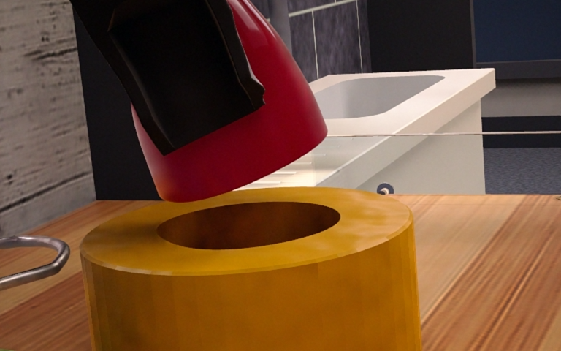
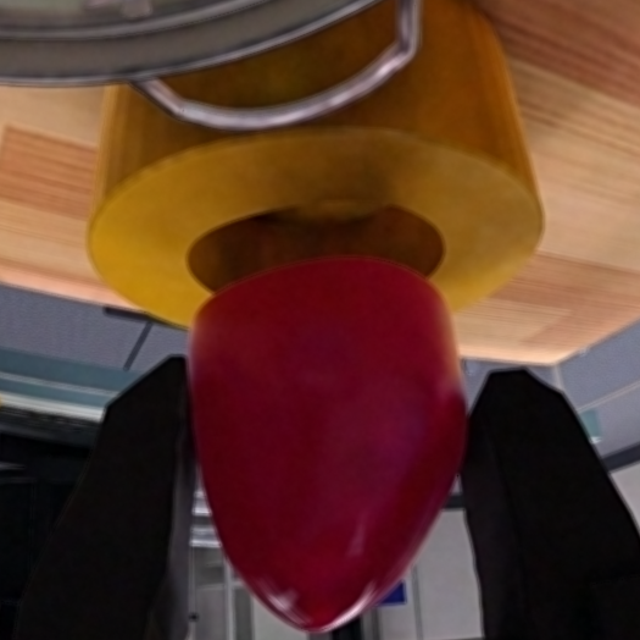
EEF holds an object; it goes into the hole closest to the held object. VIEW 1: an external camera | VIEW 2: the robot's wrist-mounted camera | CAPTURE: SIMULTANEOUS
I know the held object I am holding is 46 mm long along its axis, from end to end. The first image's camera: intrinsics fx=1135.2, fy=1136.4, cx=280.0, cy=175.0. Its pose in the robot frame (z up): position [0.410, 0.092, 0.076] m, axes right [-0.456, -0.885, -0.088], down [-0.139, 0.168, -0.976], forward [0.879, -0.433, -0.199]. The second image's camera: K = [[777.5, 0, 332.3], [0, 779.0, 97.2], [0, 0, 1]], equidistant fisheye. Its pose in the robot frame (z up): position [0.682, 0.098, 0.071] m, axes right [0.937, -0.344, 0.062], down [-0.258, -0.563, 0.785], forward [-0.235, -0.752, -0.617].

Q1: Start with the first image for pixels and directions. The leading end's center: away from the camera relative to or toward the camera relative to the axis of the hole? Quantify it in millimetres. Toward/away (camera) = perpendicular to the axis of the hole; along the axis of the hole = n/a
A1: 0 mm
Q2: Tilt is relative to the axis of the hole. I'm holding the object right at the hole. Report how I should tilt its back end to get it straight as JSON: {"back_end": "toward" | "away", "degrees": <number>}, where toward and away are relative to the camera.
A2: {"back_end": "away", "degrees": 2}
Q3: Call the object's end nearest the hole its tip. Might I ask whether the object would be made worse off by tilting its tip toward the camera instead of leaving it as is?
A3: No
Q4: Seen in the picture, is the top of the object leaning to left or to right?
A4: left
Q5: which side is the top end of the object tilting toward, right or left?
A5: left
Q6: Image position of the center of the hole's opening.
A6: (246, 223)
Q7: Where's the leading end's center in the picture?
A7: (241, 165)
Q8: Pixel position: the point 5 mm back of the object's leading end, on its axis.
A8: (233, 145)
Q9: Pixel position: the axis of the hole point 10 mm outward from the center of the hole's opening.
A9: (242, 181)
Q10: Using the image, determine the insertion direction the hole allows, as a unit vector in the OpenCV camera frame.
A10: [0.09, 0.98, 0.20]
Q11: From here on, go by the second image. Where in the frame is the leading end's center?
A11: (323, 341)
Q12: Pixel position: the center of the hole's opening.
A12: (317, 264)
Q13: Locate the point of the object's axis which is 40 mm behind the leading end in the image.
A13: (336, 578)
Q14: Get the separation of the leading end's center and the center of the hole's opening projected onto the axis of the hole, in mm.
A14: 14 mm
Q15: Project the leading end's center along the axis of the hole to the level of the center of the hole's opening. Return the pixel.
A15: (318, 265)
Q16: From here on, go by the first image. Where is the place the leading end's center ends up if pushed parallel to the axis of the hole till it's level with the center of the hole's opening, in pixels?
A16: (247, 223)
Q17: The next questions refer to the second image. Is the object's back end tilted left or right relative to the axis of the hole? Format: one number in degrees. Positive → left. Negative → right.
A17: 0
